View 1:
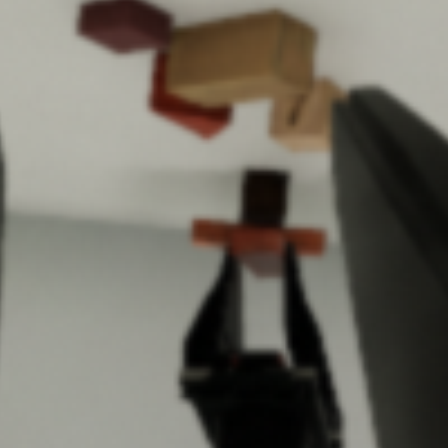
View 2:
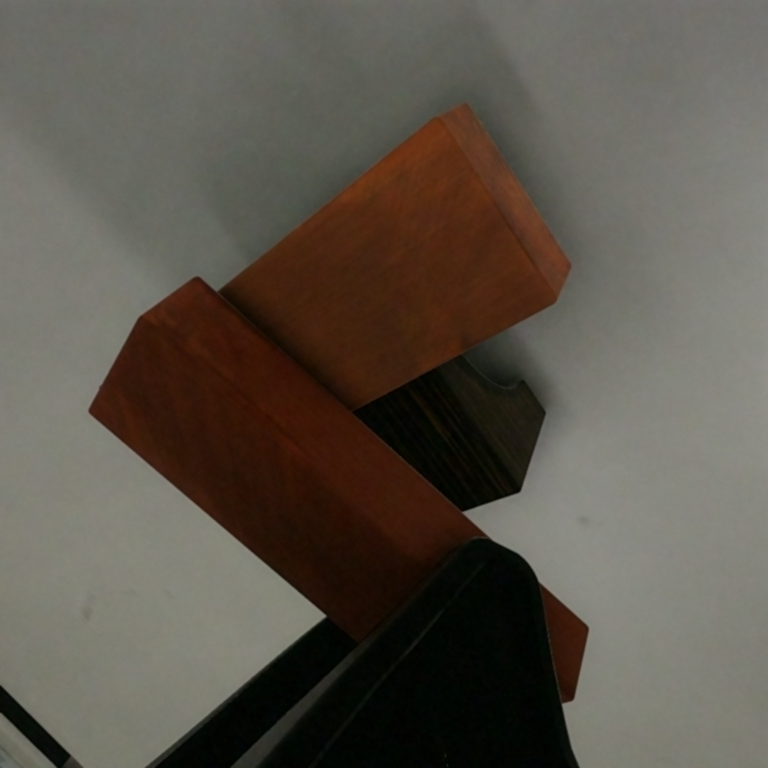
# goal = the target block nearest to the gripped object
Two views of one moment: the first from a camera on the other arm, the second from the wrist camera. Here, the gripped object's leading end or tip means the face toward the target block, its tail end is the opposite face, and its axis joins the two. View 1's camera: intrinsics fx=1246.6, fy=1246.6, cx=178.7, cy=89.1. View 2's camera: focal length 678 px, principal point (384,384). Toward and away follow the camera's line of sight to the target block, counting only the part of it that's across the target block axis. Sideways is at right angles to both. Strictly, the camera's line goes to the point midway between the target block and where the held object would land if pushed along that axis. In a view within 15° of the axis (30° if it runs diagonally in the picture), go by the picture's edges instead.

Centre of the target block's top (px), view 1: (262,218)
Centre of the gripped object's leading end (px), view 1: (266,243)
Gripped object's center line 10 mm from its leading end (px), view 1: (266,259)
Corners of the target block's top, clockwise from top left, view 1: (240,211), (287,216), (284,225), (239,221)
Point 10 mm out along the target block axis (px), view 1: (261,234)
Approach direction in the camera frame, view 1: [0.10, -0.96, 0.28]
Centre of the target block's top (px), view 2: (412,451)
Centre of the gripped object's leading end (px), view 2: (357,491)
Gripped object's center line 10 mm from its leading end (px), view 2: (331,531)
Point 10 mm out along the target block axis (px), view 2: (394,481)
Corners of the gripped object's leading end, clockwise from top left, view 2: (198,271), (592,626), (482,664), (141,366)
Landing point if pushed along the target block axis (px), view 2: (387,443)
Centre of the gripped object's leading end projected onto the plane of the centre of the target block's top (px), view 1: (268,220)
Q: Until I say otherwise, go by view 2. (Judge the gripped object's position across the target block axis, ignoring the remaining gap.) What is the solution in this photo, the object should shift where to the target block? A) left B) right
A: B
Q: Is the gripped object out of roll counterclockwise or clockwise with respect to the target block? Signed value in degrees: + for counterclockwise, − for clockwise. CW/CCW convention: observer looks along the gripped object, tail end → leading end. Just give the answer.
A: +13
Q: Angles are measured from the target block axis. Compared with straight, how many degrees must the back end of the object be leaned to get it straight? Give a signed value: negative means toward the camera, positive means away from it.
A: -6°
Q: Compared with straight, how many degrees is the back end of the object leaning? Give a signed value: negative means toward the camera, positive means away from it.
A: +6°
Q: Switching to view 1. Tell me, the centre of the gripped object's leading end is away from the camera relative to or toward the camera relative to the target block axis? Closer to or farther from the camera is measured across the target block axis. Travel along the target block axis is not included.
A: Away
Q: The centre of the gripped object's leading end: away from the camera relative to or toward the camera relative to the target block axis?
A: Away
